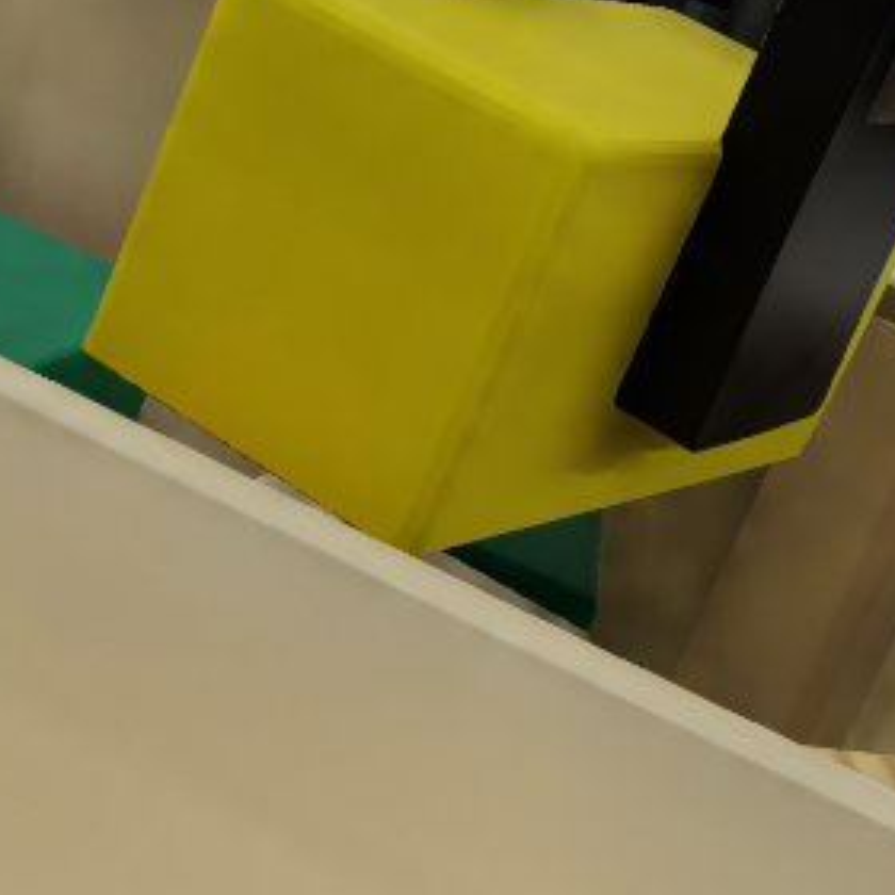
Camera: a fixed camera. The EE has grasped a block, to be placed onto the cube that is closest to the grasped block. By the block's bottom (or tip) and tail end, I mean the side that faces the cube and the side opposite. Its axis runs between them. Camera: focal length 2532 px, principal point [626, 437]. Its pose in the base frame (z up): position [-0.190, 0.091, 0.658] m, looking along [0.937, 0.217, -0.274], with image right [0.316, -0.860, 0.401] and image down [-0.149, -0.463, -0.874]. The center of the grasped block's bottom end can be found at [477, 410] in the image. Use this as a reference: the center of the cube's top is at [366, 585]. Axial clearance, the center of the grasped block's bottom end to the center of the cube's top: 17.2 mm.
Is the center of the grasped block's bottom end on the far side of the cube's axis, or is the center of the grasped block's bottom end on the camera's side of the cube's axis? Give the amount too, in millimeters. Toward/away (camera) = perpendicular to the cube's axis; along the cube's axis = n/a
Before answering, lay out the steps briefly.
Bottom at [477, 410], cube at [366, 585]
Gap along the axis ≈ 17.2 mm
Pushed straight on, it lands at [390, 609]
Its miss has a component of 13.5 px towards the camera
Scale that way ≈ 4.84 px/mm
Offset = 13.5 / 4.84 = 2.8 mm
Final answer: Camera's side, 2.8 mm
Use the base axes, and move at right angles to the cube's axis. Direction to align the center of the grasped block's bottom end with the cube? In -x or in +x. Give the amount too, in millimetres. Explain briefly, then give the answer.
Move right ≈ -2.4 mm, along [0.29, -0.96, 0.00]
Move away from the camera ≈ 2.8 mm, along [0.96, 0.29, 0.00]
x: -2.4 × 0.29 + 2.8 × 0.96 = 2.0 mm
Final answer: +x, 2.0 mm
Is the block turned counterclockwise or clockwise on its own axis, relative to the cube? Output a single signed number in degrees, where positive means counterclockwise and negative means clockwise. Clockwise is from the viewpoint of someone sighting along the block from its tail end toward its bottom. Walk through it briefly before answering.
Across its bottom, its midline runs from [329, 319] to [635, 506]
Matched to the cube, that would run from [313, 322] to [648, 500]
So it's rolled about 9° clockwise
Final answer: -9
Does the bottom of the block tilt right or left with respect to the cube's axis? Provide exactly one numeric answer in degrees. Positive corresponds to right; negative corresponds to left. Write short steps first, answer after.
Bottom at [477, 410]
20 mm back along its center line: [579, 164]
If it were straight, that would be at [585, 165]
The difference has a component of 5.8 px left
At about 14.02 px/mm, that's 5.8 / 14.02 = 0.4 mm
Its tail end leans asin(0.4 / 20) = 1° that way, so its bottom points right
Final answer: 1
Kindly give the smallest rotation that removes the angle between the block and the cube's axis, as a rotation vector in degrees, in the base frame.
[1, 2, 0]
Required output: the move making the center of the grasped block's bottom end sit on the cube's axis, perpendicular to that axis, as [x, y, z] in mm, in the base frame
[2.0, 3.1, 0.0]
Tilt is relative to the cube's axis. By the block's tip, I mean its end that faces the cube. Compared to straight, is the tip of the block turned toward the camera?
No
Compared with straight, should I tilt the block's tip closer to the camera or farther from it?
Closer to the camera.
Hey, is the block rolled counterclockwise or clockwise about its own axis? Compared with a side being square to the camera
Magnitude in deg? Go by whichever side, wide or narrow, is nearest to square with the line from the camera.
Clockwise, 26°
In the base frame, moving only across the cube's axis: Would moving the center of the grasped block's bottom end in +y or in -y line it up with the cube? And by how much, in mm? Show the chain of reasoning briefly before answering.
Move right ≈ -2.4 mm, along [0.29, -0.96, 0.00]
Move away from the camera ≈ 2.8 mm, along [0.96, 0.29, 0.00]
y: -2.4 × -0.96 + 2.8 × 0.29 = 3.1 mm
Final answer: +y, 3.1 mm
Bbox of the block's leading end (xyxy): [69, 297, 803, 568]
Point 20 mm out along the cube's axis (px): [466, 354]
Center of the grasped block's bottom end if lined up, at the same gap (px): [452, 387]
